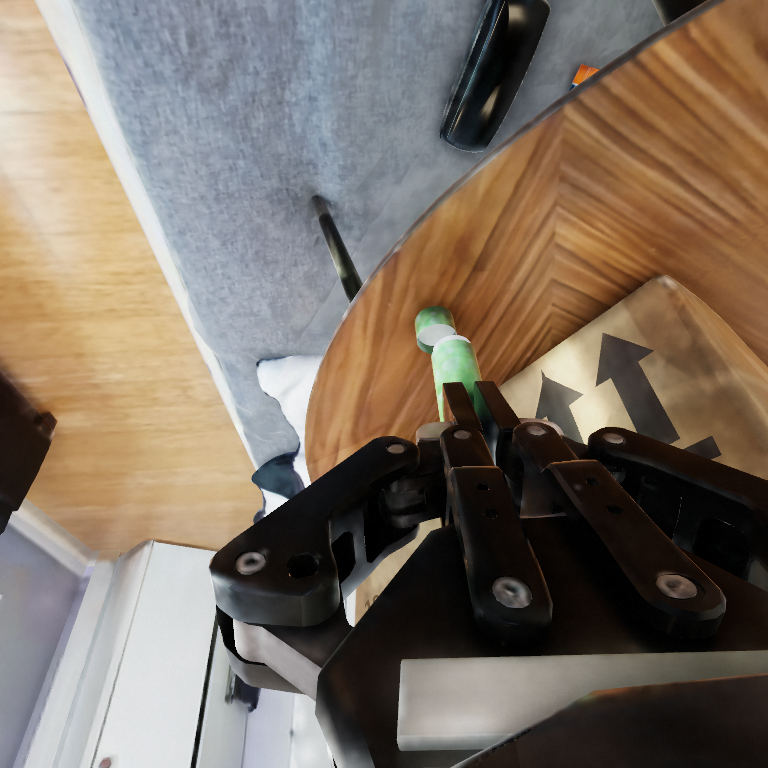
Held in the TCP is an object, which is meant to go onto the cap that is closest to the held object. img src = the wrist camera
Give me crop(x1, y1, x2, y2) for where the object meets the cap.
crop(340, 250, 500, 410)
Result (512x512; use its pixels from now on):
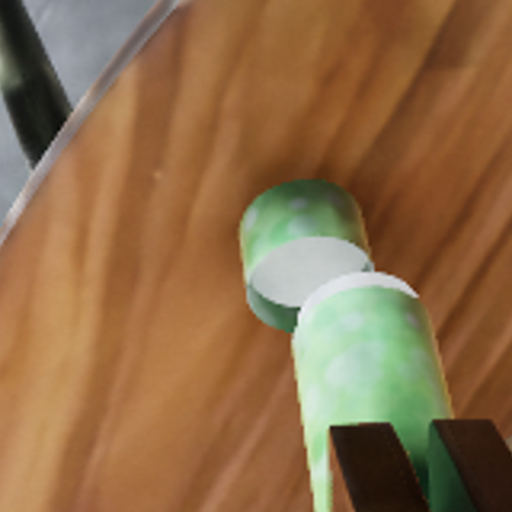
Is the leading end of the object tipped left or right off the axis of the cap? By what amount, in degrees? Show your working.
Leading end at (357, 312)
10 mm back along its center line: (368, 367)
If it were straight, that would be at (368, 366)
The difference has a component of 0.2 px left
At about 7.99 px/mm, that's 0.2 / 7.99 = 0.0 mm
Its rear end leans asin(0.0 / 10) = 0° that way
Final answer: 0°
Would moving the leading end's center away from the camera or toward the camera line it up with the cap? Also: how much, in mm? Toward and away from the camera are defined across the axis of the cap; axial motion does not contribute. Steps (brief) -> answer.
Leading end at (357, 312), cap at (307, 264)
Gap along the axis ≈ 18.3 mm
Pushed straight on, it lands at (339, 223)
Its miss has a component of 34.1 px toward the camera
Scale that way ≈ 5.34 px/mm
Offset = 34.1 / 5.34 = 6.4 mm
Final answer: away, 6.4 mm
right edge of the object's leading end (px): (419, 300)
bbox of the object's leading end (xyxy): [296, 266, 418, 356]
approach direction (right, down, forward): [-0.04, -0.74, 0.68]
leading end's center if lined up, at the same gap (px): (323, 354)
